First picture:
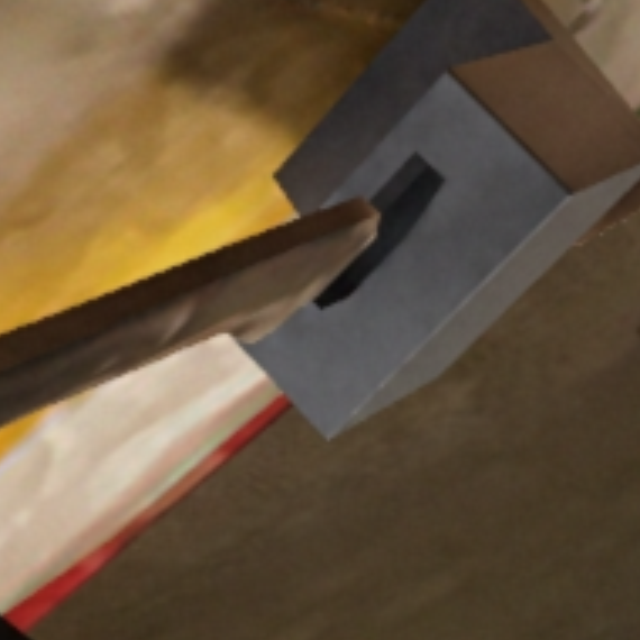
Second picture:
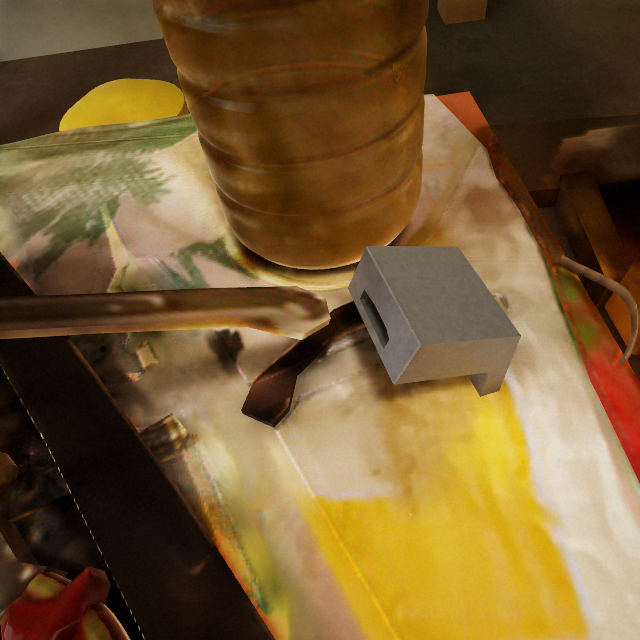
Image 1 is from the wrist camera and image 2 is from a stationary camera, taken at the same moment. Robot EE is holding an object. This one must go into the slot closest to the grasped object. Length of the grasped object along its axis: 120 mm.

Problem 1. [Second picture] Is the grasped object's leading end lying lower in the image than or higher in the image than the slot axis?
higher
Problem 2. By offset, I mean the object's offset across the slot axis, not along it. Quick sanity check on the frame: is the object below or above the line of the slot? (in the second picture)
Above
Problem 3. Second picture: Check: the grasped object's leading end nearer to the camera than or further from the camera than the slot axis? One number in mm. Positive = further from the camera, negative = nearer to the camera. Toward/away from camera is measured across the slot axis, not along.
0.3
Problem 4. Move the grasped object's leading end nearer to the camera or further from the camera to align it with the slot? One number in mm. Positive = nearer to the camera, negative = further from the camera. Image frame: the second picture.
0.3
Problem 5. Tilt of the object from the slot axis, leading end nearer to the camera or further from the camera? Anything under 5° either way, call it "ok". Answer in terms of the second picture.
ok
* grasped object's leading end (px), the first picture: (343,253)
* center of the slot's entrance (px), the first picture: (371,235)
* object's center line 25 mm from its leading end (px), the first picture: (232,301)
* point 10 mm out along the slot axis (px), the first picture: (333,251)
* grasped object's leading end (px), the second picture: (328,309)
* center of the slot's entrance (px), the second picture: (374,317)
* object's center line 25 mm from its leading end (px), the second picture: (240,314)
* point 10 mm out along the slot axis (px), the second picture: (343,319)
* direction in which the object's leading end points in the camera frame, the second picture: [0.91, -0.06, 0.41]
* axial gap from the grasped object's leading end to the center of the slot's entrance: 14.2 mm
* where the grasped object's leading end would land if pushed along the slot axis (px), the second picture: (373,307)
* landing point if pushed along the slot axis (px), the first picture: (398,231)
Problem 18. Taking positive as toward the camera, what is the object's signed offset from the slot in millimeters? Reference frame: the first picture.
+2.8 mm
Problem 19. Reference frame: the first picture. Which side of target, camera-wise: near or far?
Near.
